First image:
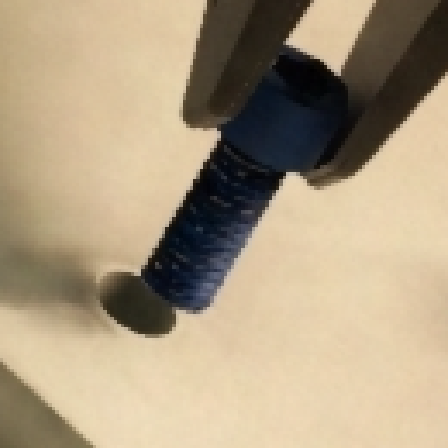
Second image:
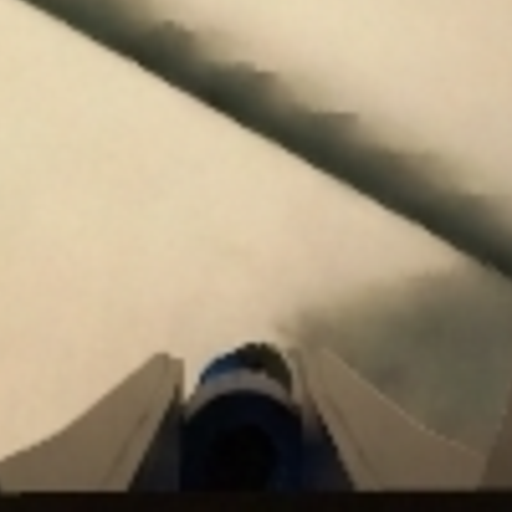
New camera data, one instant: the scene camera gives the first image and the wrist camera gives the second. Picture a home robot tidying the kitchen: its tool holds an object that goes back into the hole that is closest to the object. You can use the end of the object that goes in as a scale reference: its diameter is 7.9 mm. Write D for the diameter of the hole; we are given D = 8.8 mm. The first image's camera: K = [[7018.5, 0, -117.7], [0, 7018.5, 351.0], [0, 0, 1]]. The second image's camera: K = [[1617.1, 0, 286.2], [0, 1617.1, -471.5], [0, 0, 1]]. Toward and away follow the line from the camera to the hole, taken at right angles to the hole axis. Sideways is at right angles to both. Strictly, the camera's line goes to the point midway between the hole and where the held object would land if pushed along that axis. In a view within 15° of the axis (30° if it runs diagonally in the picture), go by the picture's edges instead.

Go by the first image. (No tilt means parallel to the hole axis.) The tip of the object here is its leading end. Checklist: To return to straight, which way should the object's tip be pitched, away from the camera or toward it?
The tip should be pitched 10° away from the camera.

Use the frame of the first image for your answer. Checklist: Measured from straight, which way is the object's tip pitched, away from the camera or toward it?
The tip is pitched 10° toward the camera.

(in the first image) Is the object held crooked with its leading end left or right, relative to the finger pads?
right
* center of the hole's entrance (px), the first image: (136, 303)
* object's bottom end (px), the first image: (173, 290)
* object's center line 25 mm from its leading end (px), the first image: (286, 97)
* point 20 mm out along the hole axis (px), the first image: (226, 170)
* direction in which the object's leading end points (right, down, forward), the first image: [-0.44, 0.77, 0.46]
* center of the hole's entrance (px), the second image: (257, 390)
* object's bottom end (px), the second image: (233, 393)
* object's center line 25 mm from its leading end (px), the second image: (241, 459)
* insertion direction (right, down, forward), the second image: [-0.04, 0.45, 0.89]
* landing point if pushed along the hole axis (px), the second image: (233, 392)
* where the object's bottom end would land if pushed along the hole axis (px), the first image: (159, 312)
